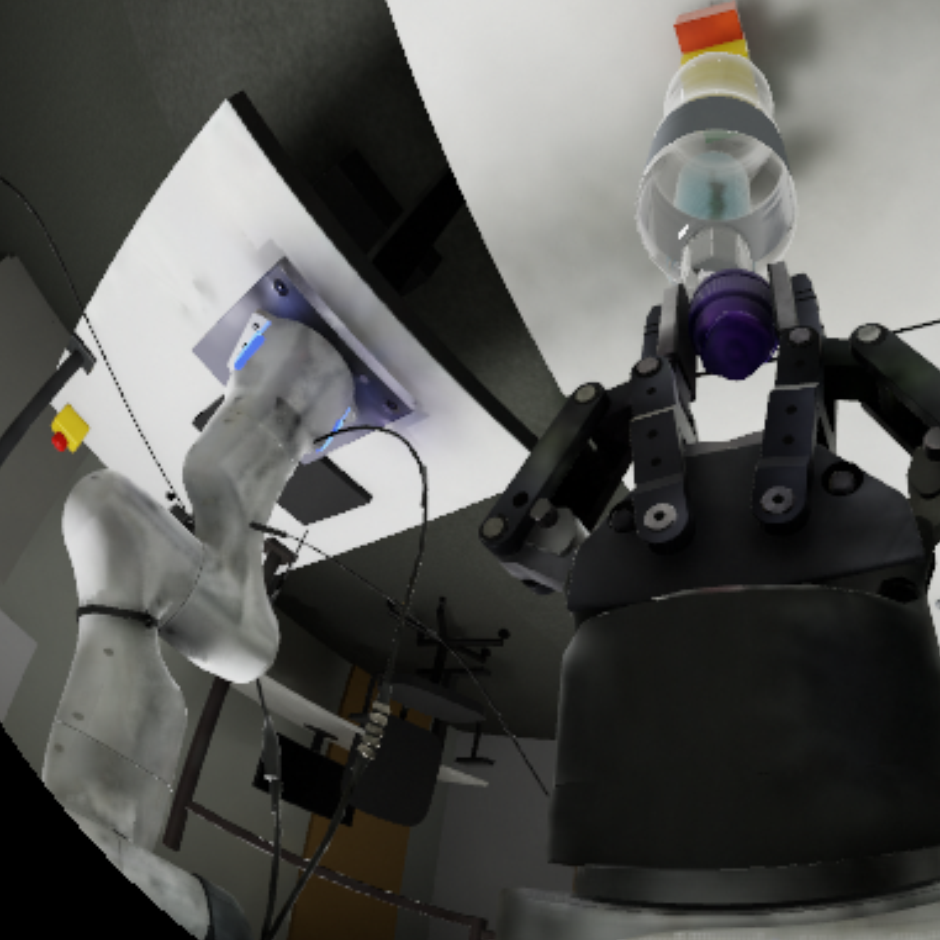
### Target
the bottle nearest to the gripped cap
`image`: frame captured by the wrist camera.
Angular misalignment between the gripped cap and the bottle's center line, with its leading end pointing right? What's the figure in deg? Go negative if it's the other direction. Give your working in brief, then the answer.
Leading end at (735, 310)
20 mm back along its center line: (734, 337)
If it were straight, that would be at (737, 346)
The difference has a component of 2.6 px left
At about 3.1 px/mm, that's 2.6 / 3.1 = 0.8 mm
Its back end leans asin(0.8 / 20) = 2° that way, so its leading end points right
Answer: 2
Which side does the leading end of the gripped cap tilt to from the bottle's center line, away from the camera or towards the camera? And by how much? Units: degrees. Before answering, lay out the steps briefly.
Leading end at (735, 310)
20 mm back along its center line: (734, 337)
If it were straight, that would be at (737, 346)
The difference has a component of 8.2 px towards the camera
At about 2.39 px/mm, that's 8.2 / 2.39 = 3.4 mm
Its back end leans asin(3.4 / 20) = 10° that way, so its leading end points away from the camera
Answer: 10° away
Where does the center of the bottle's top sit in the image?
(716, 285)
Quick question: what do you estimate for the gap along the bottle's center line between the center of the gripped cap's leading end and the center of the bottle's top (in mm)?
13.1
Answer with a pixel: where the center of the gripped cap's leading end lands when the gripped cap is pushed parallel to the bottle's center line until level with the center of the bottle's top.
(735, 289)
